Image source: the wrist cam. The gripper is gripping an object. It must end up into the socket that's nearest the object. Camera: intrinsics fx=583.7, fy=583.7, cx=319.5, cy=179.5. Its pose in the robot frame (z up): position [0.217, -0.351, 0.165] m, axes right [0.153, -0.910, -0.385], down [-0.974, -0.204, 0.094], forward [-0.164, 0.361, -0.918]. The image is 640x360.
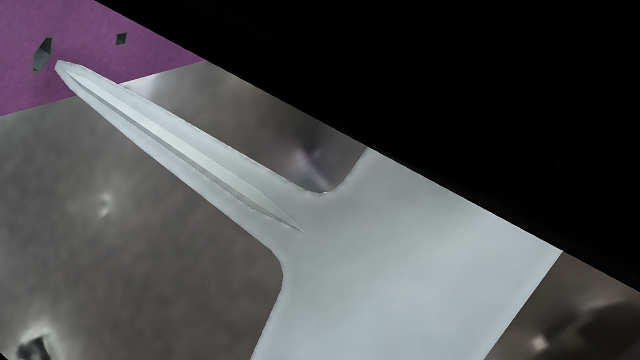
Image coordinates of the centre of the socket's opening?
[42, 54]
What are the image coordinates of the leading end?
[57, 64]
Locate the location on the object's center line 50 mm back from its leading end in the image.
[253, 197]
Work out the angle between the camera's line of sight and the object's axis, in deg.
51.9°
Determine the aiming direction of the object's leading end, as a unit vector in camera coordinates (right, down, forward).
[-0.82, -0.53, 0.21]
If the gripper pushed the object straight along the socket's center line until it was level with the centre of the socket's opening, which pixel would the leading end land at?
[39, 52]
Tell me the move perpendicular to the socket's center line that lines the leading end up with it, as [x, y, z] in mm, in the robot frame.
[-0.4, 0.1, -0.8]
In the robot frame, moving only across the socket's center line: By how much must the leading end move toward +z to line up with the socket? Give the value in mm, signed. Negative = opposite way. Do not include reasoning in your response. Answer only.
-1
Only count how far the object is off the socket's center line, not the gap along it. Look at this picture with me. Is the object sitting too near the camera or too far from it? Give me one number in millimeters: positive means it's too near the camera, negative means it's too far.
+1 mm
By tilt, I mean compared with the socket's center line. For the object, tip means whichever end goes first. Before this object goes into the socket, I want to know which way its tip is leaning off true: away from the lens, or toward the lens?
Toward the lens
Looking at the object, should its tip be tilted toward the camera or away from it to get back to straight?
away
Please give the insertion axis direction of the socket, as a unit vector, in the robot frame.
[0.35, 0.94, 0.00]
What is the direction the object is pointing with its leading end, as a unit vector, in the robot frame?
[0.36, 0.93, 0.07]
